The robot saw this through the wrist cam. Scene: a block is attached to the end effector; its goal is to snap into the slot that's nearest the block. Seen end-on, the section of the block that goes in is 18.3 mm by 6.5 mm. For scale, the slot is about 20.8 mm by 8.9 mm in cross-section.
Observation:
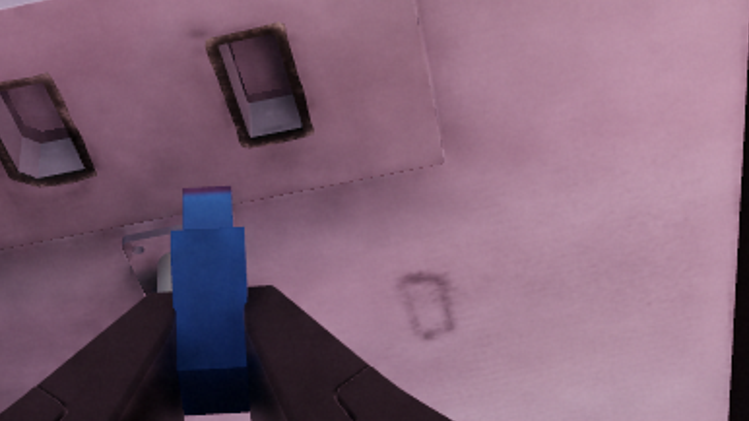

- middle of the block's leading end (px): (211, 233)
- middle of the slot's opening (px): (261, 89)
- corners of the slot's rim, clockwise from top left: (216, 45), (275, 32), (304, 130), (249, 141)
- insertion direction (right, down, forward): [-0.05, -0.71, 0.70]
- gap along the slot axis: 27.1 mm
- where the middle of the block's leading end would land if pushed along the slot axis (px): (207, 98)
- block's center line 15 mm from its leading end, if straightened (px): (213, 320)

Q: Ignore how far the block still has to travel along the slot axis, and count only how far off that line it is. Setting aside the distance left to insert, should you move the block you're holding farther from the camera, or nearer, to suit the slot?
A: Nearer

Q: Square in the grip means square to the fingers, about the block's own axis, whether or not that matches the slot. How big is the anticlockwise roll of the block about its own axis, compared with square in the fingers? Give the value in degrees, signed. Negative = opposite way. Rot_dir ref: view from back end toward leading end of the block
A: 0

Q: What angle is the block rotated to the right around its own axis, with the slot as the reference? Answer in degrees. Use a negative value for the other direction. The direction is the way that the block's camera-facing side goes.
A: 12

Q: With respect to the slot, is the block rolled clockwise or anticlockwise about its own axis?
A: clockwise

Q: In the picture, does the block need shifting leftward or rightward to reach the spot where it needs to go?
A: It needs shifting rightward.

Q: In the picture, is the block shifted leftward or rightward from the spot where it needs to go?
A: It's shifted leftward.
